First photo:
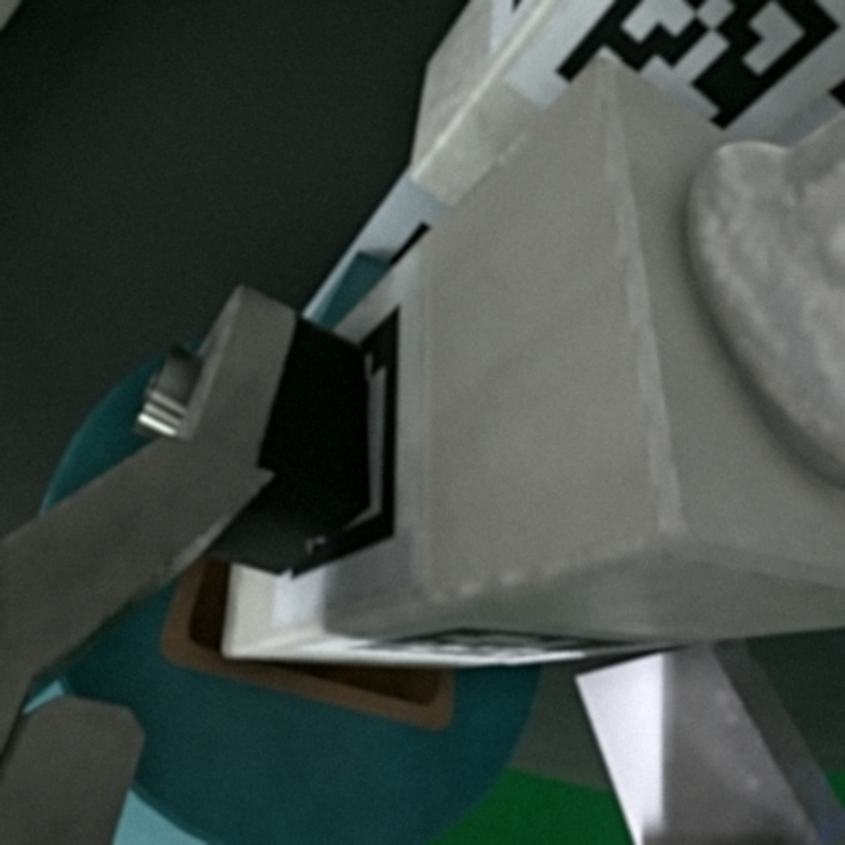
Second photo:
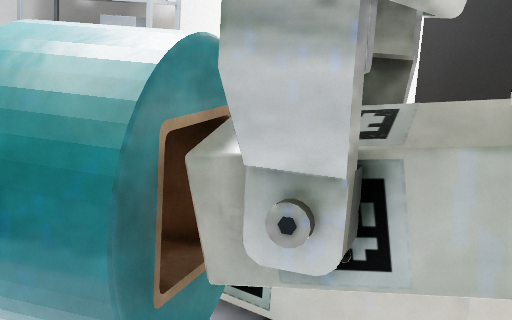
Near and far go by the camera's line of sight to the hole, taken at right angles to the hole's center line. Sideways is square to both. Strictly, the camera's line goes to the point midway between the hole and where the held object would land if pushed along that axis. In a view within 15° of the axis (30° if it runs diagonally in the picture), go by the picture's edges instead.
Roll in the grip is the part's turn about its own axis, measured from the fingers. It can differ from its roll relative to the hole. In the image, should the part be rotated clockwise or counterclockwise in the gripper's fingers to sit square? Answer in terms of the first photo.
clockwise

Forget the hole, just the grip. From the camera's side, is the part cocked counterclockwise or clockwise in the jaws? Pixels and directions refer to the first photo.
counterclockwise

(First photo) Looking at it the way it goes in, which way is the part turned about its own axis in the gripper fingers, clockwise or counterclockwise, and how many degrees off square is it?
11° counterclockwise

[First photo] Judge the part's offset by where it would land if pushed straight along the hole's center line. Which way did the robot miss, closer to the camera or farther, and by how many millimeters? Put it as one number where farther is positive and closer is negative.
-2.2 mm

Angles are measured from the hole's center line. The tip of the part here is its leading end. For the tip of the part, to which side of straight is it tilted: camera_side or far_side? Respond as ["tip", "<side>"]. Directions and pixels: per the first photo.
["tip", "far_side"]

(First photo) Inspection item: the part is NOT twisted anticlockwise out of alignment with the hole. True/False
False

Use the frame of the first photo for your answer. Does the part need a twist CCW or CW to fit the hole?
It needs an 11° twist CW.

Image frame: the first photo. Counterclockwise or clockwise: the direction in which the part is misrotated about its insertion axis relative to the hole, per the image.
counterclockwise

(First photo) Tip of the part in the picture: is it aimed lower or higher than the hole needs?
higher
